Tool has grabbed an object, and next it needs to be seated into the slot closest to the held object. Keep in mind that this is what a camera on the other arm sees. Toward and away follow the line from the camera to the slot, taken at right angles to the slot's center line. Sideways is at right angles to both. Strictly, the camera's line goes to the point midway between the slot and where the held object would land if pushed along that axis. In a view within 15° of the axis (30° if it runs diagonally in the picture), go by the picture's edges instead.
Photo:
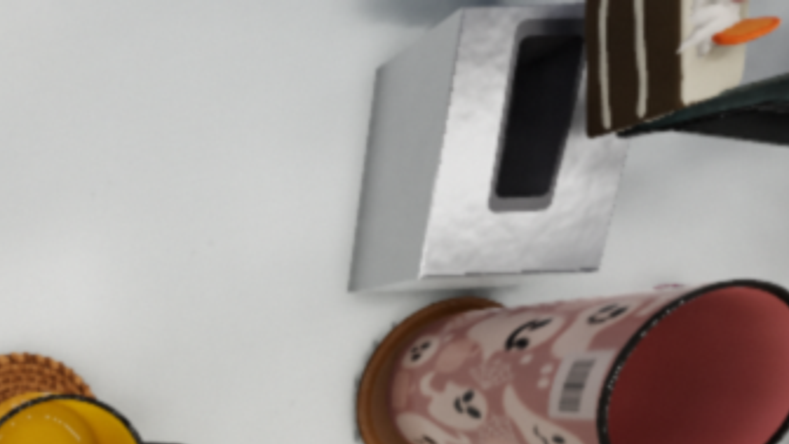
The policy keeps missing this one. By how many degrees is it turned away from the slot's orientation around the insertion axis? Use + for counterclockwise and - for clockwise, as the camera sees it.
14°
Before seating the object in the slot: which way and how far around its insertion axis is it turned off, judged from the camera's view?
counterclockwise 14°
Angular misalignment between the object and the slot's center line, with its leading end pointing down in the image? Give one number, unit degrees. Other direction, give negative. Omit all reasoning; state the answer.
0
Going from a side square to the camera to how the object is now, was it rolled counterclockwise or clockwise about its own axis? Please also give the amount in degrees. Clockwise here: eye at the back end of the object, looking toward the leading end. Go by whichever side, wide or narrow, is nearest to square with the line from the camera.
8° clockwise
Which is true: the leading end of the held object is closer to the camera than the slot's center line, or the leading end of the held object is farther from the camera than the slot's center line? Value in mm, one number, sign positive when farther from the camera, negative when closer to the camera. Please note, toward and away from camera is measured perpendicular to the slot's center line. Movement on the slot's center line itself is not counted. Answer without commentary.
9
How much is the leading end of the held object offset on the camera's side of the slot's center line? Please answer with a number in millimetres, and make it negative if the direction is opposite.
-9
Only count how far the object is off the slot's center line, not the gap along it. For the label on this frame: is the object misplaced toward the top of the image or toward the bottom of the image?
Top
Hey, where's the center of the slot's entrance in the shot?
[537, 118]
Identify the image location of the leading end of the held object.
[611, 51]
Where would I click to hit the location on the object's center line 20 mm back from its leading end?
[668, 24]
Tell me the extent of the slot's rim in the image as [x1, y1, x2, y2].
[490, 33, 585, 198]
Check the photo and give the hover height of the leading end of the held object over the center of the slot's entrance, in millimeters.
25
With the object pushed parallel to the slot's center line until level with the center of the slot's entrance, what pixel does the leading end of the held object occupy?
[550, 81]
